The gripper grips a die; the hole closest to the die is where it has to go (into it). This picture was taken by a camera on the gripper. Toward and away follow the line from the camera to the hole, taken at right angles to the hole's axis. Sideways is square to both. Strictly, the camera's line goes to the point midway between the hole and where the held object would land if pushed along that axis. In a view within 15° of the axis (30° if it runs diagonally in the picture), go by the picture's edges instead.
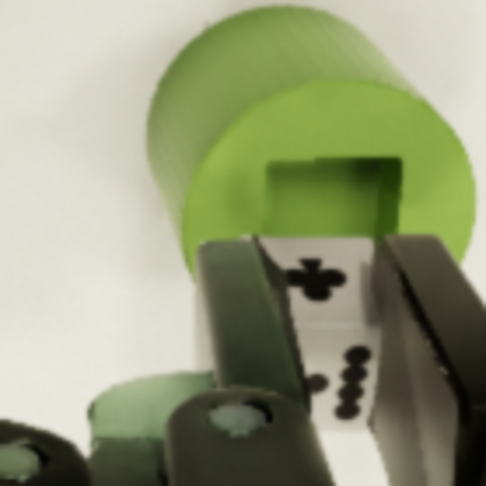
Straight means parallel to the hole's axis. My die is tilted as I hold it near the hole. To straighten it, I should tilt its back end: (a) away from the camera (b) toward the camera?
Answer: b
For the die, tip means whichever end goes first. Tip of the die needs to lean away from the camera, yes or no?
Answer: Yes
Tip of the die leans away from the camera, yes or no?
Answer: No
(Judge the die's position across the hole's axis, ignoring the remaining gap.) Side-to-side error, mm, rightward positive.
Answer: -7.4 mm
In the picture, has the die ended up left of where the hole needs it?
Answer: Yes
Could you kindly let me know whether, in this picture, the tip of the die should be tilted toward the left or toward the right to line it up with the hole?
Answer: The tip should be tilted toward the left.
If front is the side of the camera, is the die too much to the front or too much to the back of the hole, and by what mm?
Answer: Too much to the front, 4.4 mm.
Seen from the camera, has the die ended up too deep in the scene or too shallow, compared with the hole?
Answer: Too shallow
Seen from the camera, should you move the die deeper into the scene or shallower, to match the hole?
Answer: Deeper
